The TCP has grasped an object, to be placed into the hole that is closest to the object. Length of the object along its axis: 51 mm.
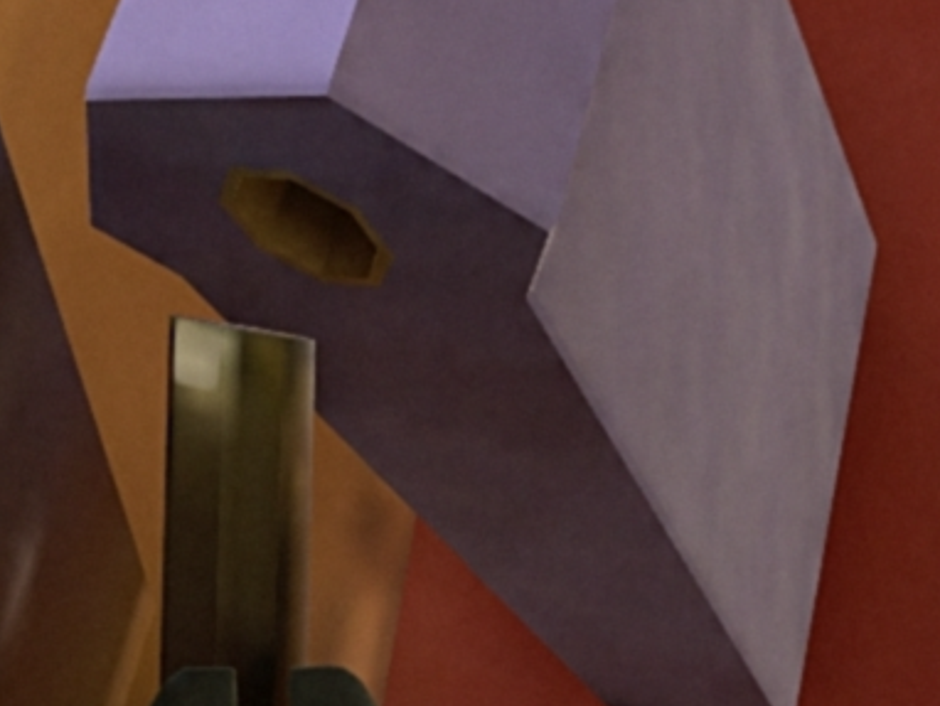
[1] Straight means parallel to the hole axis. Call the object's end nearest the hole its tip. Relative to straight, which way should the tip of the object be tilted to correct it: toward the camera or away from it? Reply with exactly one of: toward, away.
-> away
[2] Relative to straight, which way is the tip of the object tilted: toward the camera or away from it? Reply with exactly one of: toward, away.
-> toward
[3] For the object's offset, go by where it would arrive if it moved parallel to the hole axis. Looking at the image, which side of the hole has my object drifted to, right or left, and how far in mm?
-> Left, 2 mm
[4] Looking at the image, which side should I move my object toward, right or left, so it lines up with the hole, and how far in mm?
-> Right, 2 mm
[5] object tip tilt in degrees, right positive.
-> -17.0
